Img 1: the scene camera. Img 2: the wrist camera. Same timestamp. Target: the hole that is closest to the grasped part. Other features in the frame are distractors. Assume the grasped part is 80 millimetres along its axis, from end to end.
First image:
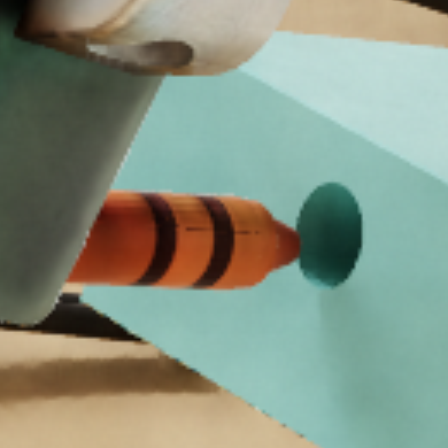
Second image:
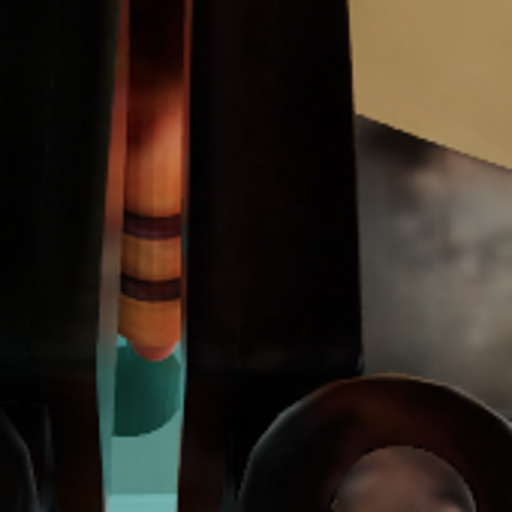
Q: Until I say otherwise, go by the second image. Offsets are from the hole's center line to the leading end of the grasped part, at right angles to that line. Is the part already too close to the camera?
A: No
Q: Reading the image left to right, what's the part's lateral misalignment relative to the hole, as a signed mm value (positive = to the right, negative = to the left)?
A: +1.9 mm
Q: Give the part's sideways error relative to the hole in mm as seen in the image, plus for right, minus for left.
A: +1.9 mm
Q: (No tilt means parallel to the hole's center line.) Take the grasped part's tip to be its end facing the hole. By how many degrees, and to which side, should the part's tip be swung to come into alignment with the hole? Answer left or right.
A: 3.5 degrees, left
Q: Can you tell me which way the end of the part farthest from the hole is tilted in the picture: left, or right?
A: Left
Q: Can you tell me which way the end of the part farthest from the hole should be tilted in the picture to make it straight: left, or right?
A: Right
